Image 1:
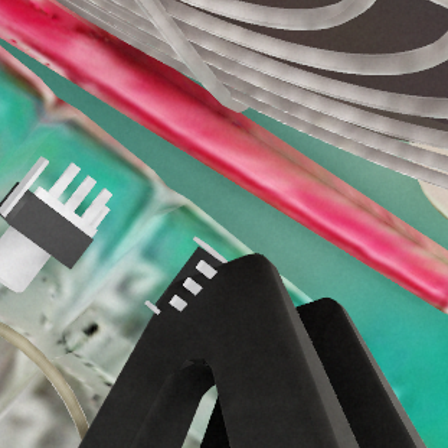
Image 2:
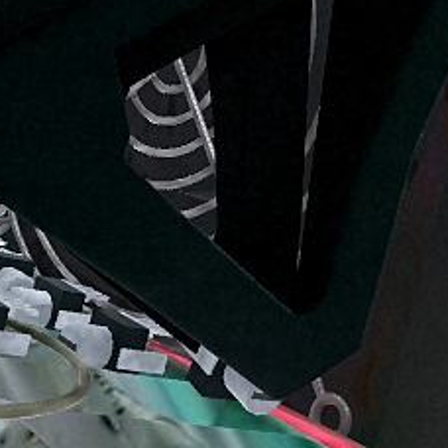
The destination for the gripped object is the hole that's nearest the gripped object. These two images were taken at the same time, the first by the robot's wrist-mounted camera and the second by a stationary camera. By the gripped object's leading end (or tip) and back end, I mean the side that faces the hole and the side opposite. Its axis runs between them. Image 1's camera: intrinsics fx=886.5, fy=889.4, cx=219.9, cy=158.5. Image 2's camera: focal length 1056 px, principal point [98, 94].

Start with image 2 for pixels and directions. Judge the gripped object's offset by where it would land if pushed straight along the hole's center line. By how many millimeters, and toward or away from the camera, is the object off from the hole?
2.5 mm away from the camera.
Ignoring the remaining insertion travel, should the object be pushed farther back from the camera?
No.
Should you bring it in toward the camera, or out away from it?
In toward the camera
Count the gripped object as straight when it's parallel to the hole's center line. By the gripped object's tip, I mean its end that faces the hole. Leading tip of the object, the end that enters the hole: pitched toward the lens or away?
Away
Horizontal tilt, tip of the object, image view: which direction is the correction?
Right
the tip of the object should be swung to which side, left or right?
right
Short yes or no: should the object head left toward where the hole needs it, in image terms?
Yes
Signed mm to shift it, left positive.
2.4 mm
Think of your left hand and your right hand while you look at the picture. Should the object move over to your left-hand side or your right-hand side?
It should move over to the left-hand side.
